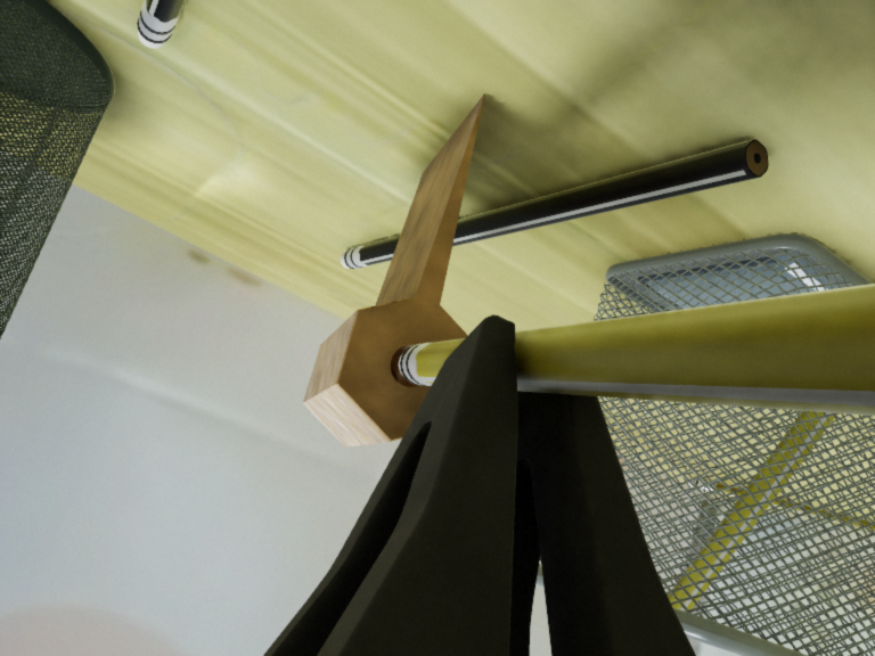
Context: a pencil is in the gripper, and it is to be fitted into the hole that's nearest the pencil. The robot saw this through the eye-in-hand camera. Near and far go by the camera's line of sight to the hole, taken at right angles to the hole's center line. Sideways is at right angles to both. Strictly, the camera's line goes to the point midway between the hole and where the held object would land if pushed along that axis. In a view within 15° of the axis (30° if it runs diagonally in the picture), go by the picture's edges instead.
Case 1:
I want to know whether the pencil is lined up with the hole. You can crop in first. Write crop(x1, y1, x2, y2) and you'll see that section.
crop(340, 290, 460, 410)
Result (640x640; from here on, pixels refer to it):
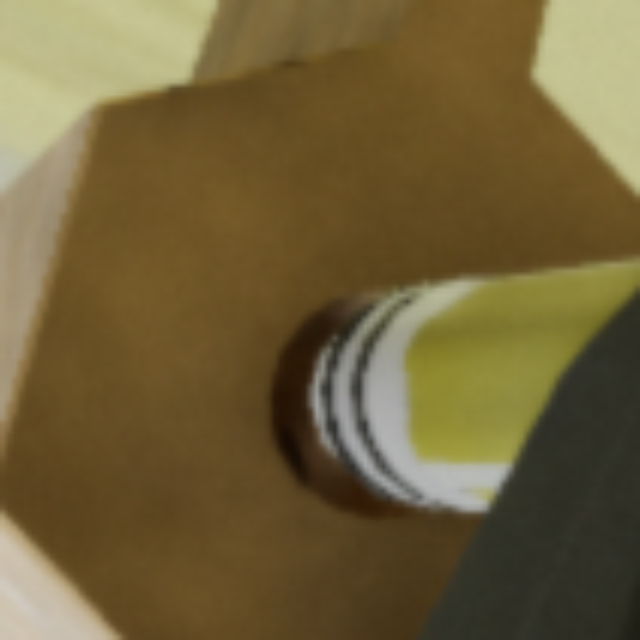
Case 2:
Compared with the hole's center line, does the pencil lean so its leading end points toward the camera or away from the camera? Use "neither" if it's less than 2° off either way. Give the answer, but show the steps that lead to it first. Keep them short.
Leading end at [394, 396]
10 mm back along its center line: [458, 394]
If it were straight, that would be at [466, 363]
The difference has a component of 19.9 px toward the camera
At about 27.06 px/mm, that's 19.9 / 27.06 = 0.7 mm
Its rear end leans asin(0.7 / 10) = 4° that way, so its leading end points away from the camera
Answer: away
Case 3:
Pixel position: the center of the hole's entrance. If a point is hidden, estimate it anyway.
[380, 405]
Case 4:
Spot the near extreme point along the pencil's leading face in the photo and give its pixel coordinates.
[315, 432]
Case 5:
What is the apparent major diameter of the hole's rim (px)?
230
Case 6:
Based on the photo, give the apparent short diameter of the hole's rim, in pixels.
218
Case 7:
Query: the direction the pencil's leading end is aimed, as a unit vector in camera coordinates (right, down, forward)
[-0.25, 0.05, 0.97]
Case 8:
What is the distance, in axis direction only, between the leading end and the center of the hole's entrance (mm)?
2.1
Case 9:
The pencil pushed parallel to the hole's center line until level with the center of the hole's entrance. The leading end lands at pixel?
[380, 403]
